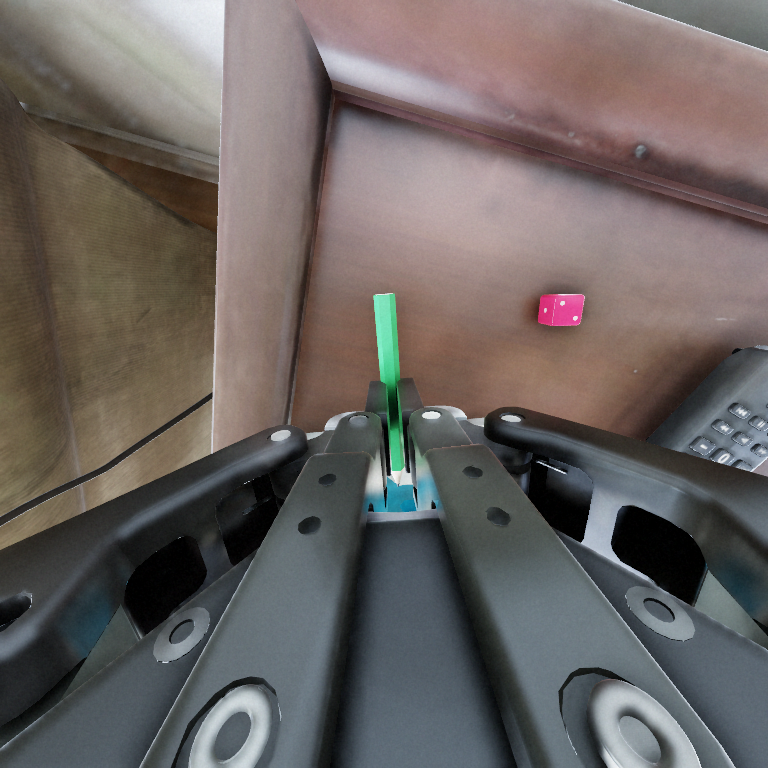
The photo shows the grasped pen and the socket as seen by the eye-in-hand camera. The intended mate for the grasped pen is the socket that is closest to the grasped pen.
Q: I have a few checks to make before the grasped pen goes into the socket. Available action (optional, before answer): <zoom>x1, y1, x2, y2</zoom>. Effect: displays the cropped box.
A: <zoom>340, 420, 440, 520</zoom>
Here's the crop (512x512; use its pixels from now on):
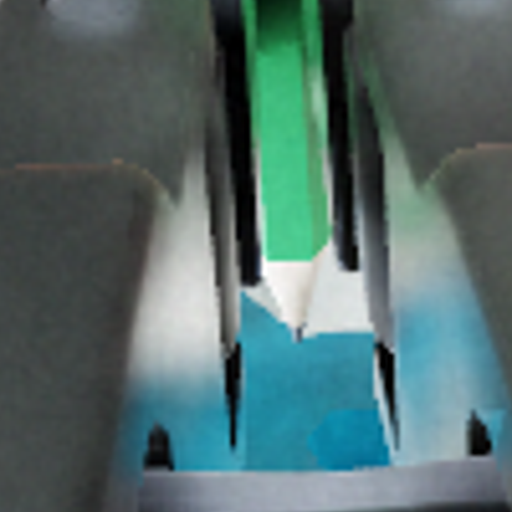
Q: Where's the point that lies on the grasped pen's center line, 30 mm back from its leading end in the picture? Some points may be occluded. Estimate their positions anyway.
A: (277, 49)
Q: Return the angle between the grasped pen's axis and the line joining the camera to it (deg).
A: 50 degrees
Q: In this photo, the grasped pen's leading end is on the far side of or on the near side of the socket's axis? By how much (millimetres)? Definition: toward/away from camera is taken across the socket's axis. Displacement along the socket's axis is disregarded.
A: far side, 4.9 mm
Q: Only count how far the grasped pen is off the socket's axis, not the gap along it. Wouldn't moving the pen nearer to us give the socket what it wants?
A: Yes
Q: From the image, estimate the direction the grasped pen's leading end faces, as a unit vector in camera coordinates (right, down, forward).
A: [0.08, 0.94, 0.33]
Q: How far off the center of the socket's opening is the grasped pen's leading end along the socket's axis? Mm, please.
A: 7.1 mm
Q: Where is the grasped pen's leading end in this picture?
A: (298, 342)
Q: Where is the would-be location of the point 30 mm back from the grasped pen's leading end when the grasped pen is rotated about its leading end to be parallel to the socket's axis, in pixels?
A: (275, 50)
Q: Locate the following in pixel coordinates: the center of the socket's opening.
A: (355, 441)
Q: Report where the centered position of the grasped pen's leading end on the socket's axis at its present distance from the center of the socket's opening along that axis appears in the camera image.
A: (351, 377)
